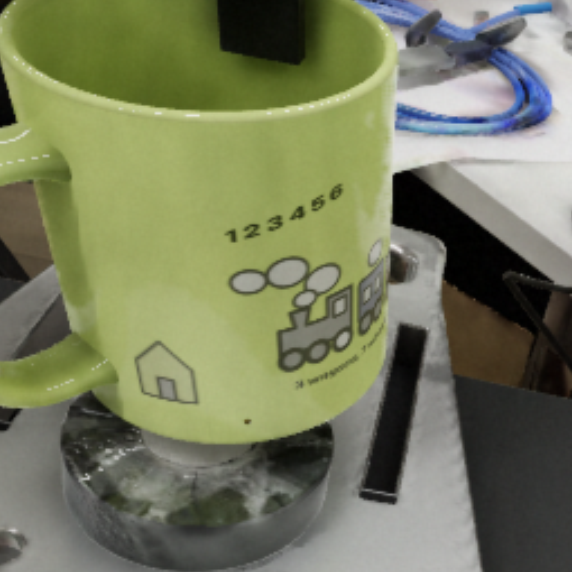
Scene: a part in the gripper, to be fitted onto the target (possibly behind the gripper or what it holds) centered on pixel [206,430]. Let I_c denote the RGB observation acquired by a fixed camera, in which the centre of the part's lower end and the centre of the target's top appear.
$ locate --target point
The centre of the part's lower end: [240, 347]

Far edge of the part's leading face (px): [245, 265]
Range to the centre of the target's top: 29.0 cm
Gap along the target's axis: 10.5 mm
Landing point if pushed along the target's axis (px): [238, 374]
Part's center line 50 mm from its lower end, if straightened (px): [254, 199]

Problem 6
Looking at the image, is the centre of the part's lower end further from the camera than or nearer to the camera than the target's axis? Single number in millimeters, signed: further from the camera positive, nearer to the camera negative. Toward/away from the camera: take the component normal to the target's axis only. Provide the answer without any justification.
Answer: 25.8

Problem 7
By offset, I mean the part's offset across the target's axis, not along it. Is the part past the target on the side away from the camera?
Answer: Yes

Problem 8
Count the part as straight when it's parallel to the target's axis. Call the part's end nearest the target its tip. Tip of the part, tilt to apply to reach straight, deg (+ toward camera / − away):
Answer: 2°

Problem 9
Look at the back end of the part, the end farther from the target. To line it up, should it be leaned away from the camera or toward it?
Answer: Away

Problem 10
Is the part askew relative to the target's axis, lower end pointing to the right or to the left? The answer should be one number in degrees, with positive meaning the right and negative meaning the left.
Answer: 8

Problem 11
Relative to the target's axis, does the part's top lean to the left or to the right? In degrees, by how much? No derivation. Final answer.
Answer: Left, 8°
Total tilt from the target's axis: 8°
